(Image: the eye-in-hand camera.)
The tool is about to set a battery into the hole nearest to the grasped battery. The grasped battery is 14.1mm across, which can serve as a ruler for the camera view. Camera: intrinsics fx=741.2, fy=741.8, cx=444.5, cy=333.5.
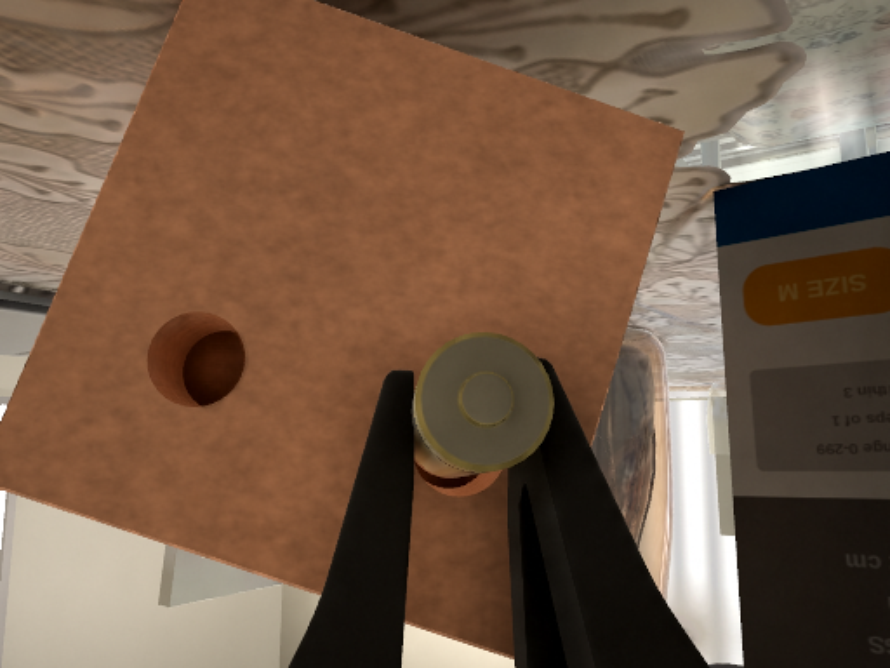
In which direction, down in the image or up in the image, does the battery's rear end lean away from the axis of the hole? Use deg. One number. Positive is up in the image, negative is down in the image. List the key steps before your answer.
Leading end at (448,434)
50 mm back along its center line: (487,398)
If it were straight, that would be at (491,429)
The difference has a component of 31.2 px up in the image
At about 10.2 px/mm, that's 31.2 / 10.2 = 3.1 mm
Its rear end leans asin(3.1 / 50) = 4° that way, so its leading end points down in the image
Final answer: 4
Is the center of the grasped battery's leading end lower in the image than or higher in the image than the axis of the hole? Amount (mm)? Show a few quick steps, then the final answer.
Leading end at (448,434), hole at (459,448)
Gap along the axis ≈ 3.8 mm
Pushed straight in, it lands at (447,434)
Its miss has a component of 13.6 px up in the image
Scale that way ≈ 5.96 px/mm
Offset = 13.6 / 5.96 = 2.3 mm
Final answer: Higher, 2.3 mm
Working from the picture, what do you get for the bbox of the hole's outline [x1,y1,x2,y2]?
[412, 400, 506, 496]
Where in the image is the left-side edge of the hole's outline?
(412,448)
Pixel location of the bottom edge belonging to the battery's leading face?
(449,478)
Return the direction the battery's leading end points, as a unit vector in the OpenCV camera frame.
[-0.07, 0.20, 0.98]
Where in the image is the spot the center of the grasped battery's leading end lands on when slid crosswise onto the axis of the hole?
(462,448)
